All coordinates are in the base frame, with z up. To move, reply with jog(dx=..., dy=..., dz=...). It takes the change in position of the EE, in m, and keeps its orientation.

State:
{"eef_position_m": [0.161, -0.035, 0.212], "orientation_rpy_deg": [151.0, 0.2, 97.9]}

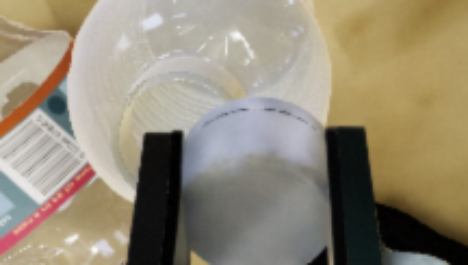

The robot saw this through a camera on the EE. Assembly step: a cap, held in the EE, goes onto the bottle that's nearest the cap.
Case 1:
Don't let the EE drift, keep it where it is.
jog(dx=0.000, dy=0.000, dz=0.000)
